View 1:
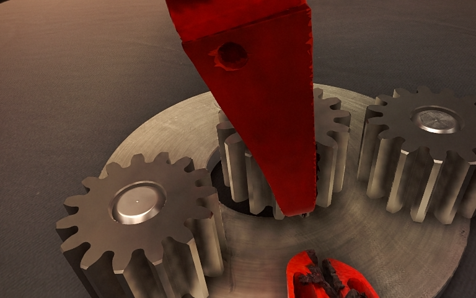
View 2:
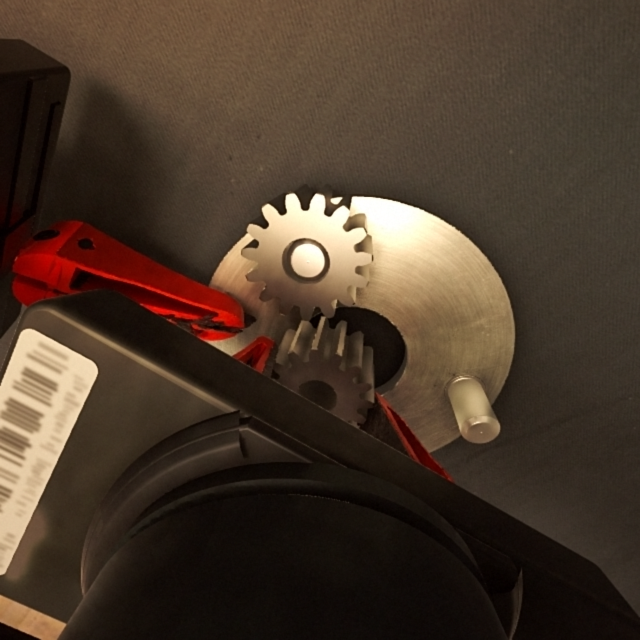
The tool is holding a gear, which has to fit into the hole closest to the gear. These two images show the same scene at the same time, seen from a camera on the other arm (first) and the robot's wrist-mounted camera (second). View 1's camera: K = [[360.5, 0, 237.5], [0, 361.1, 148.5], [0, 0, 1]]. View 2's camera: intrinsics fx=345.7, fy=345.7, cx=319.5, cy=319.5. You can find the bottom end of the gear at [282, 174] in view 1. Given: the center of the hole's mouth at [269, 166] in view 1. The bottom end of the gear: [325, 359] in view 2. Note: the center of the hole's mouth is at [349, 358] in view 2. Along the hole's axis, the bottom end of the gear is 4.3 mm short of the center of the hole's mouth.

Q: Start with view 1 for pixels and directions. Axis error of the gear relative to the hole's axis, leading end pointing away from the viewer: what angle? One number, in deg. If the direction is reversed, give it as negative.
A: 1
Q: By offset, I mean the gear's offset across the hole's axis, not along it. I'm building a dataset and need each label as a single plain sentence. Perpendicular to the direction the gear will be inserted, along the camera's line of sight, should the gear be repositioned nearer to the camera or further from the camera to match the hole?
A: It should be repositioned further from the camera.
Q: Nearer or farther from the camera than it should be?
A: nearer
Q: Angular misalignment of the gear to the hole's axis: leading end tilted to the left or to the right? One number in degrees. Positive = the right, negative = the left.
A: 0
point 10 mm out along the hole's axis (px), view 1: [268, 146]
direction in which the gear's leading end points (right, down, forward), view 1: [0.08, 0.76, 0.64]
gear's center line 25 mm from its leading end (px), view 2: [317, 396]
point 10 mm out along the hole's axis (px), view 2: [348, 371]
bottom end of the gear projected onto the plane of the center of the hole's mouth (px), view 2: [326, 354]
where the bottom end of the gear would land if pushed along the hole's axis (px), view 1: [282, 182]
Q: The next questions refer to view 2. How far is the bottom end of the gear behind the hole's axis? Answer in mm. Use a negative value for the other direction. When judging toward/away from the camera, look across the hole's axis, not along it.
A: 0
